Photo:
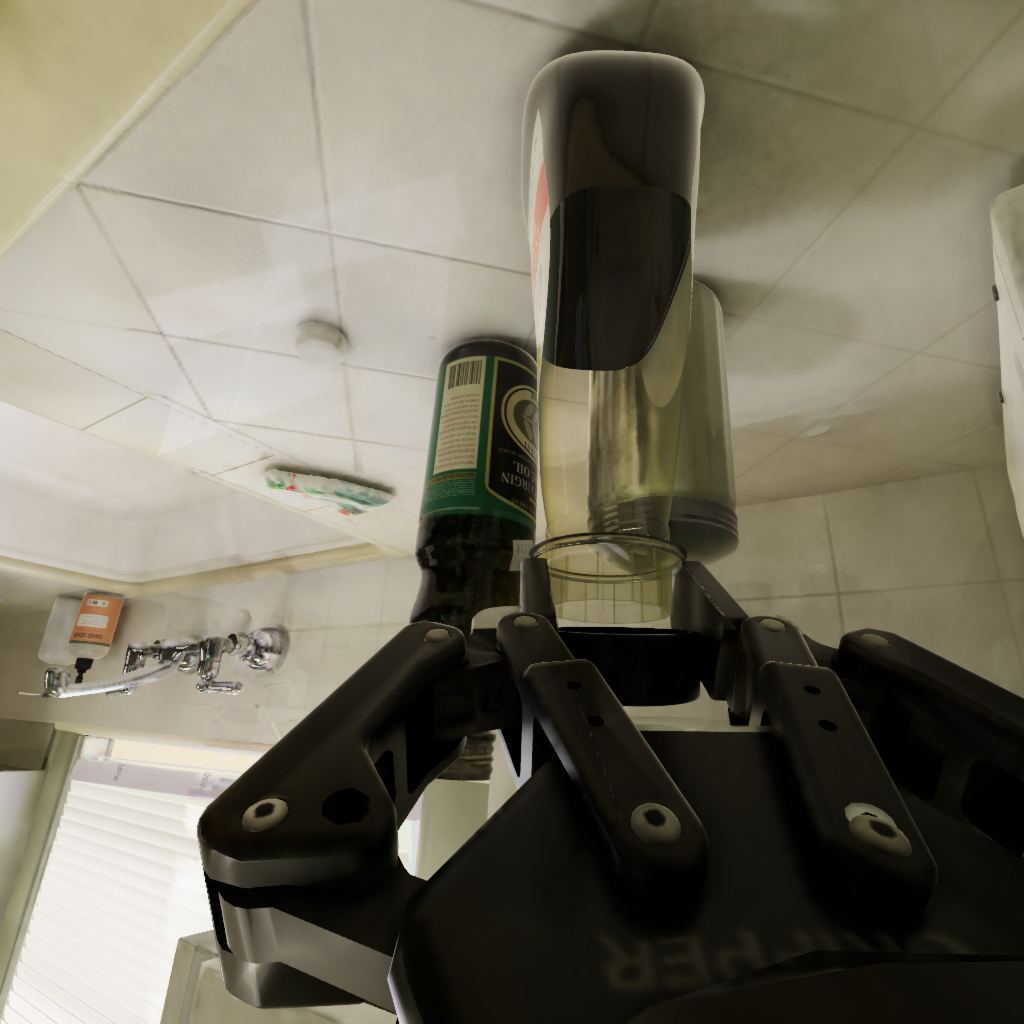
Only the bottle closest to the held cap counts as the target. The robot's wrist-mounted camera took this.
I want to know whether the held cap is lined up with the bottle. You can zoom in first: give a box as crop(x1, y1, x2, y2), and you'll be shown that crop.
crop(490, 470, 770, 750)
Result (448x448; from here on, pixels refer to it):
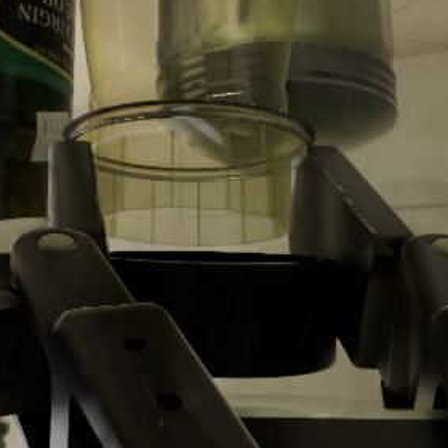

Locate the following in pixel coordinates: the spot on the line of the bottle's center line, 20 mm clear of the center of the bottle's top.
(187, 351)

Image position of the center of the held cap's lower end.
(206, 255)

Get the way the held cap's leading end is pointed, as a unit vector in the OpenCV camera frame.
[0.02, -0.99, 0.15]

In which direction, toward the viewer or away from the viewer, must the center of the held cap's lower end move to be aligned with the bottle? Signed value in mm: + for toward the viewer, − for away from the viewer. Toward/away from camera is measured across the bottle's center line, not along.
-5

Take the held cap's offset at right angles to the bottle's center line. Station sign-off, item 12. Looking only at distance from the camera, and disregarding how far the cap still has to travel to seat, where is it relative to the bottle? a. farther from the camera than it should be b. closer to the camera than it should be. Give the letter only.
b

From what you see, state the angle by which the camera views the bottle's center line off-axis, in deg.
79 degrees

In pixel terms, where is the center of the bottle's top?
(186, 228)

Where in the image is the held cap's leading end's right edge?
(336, 259)

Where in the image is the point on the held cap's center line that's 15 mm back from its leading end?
(207, 350)

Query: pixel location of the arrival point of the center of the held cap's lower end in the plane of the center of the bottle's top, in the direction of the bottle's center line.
(206, 223)

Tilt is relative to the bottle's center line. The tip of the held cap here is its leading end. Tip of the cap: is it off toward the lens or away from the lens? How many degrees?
Toward the lens, 12°

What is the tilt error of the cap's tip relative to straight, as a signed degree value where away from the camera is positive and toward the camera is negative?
-12°
